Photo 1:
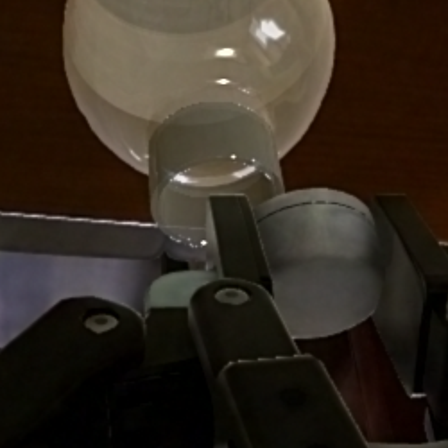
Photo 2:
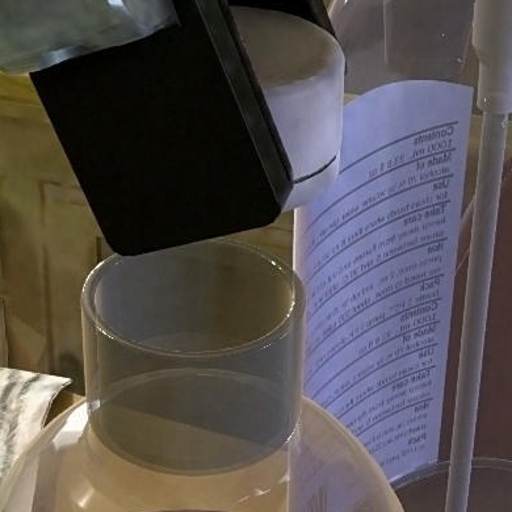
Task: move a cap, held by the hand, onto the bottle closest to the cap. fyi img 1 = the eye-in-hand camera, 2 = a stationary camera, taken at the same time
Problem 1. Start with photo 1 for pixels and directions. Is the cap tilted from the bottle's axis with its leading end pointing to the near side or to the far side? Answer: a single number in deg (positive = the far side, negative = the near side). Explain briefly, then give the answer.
Leading end at (304, 235)
10 mm back along its center line: (312, 277)
If it were straight, that would be at (312, 276)
The difference has a component of 0.3 px to the far side
At about 3.42 px/mm, that's 0.3 / 3.42 = 0.1 mm
Its tail end leans asin(0.1 / 10) = 1° that way, so its leading end points to the near side
Answer: -1
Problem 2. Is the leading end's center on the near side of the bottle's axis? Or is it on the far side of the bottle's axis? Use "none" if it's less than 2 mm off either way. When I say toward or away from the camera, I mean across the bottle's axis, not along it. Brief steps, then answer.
Photo 1: leading end at (304, 235), bottle at (218, 204)
Photo 2: leading end at (228, 164), bottle at (193, 292)
Let g be the gap along the axis, d the offset away from photo 1's camera, and s the offset to the right in photo 1
s ≈ 15.3 mm
In photo 1 it looks 7.7 mm out along the axis: 0.73 g + 0.69 d - 0.04 s = 7.7
In photo 2 it looks 4.3 mm across the axis (right is positive): 1.0 d + 0.07 s = 4.3
Solving: g = 8.3 mm, d = 3.2 mm
Answer: Far side
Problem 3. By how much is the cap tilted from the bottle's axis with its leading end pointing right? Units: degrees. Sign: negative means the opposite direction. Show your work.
Leading end at (304, 235)
10 mm back along its center line: (312, 277)
If it were straight, that would be at (312, 276)
The difference has a component of 0.2 px left
At about 5.52 px/mm, that's 0.2 / 5.52 = 0.0 mm
Its tail end leans asin(0.0 / 10) = 0° that way
Answer: 0
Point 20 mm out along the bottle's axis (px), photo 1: (227, 286)
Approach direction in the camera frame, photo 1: [-0.06, -0.68, 0.74]
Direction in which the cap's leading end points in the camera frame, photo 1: [-0.06, -0.68, 0.73]
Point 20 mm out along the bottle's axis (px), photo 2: (193, 134)
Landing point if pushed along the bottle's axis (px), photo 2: (228, 225)
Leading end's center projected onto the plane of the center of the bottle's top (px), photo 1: (298, 203)
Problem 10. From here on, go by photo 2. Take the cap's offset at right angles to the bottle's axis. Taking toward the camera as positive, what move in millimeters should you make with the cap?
15.1 mm
